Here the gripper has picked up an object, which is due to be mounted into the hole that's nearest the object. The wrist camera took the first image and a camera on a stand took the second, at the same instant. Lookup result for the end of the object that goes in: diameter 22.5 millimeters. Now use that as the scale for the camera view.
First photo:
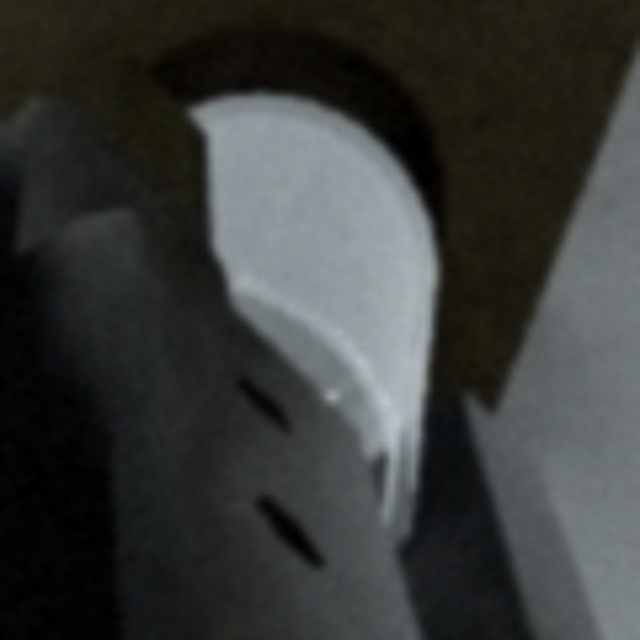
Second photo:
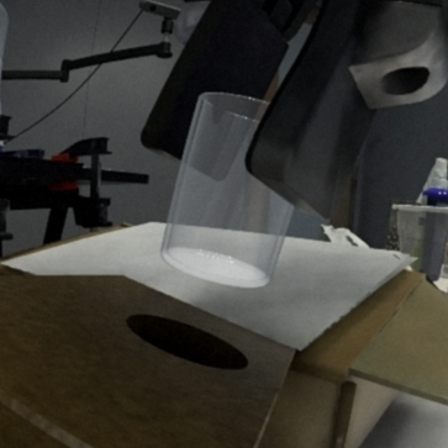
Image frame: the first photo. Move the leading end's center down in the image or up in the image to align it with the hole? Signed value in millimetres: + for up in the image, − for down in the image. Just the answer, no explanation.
-0.3
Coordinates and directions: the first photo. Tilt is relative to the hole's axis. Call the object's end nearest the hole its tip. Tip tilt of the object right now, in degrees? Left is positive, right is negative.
-7°
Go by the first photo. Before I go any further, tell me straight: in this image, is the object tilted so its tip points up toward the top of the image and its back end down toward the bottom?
Yes
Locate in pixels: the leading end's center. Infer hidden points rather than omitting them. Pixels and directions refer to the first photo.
(266, 257)
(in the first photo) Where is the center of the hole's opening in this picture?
(264, 208)
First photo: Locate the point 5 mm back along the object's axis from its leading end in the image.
(257, 287)
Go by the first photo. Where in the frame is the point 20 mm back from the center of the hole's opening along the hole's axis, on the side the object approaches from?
(265, 282)
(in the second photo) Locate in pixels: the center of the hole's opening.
(188, 339)
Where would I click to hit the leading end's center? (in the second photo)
(214, 269)
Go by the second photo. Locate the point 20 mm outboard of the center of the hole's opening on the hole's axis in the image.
(224, 244)
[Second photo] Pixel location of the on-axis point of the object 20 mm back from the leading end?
(243, 168)
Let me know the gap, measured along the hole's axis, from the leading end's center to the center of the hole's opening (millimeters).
14.9
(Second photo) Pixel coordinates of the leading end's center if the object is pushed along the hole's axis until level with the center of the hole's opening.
(188, 339)
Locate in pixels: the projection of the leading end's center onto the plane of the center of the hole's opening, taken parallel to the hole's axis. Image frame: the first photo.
(266, 203)
